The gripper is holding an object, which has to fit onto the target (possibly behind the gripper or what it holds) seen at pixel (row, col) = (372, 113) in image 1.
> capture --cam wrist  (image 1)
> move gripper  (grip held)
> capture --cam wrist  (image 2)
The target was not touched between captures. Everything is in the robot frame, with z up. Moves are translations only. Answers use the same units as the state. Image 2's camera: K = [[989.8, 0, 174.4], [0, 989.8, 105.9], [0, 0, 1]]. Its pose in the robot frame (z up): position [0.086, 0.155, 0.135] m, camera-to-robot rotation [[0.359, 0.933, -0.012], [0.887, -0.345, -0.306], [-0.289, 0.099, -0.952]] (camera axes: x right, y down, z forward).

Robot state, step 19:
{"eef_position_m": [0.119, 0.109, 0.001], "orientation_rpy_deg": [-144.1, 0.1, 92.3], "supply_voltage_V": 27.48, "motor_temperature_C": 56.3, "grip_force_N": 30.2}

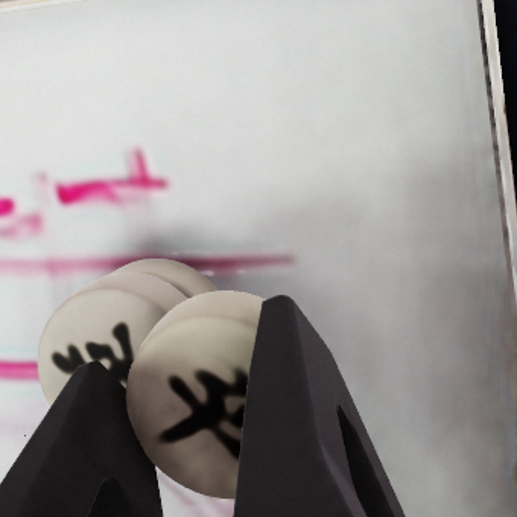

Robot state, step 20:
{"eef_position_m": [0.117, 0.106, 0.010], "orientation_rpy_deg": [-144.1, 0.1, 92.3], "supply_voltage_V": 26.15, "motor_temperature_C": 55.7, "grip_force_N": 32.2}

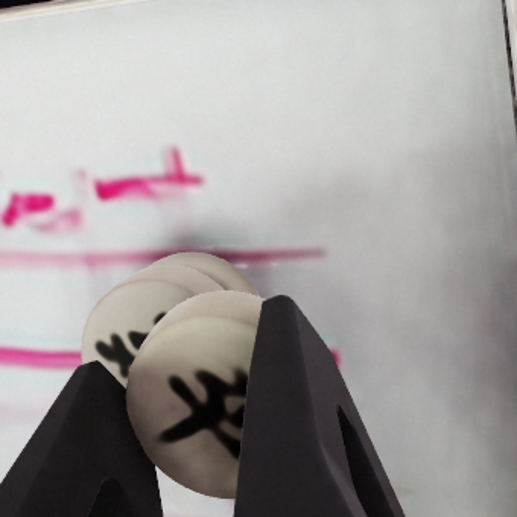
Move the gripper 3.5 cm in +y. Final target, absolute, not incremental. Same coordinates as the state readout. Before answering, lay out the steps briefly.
Now at [0.117, 0.106, 0.010]
Move by [0.000, 0.035, 0.000]
x: 0.117 + 0.000 = 0.117
y: 0.106 + 0.035 = 0.141
z: 0.010 + 0.000 = 0.010
Answer: [0.117, 0.141, 0.010]
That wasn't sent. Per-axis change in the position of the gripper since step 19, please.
[-0.002, -0.003, 0.009]
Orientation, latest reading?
[-144.1, 0.1, 92.3]
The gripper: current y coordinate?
0.106 m
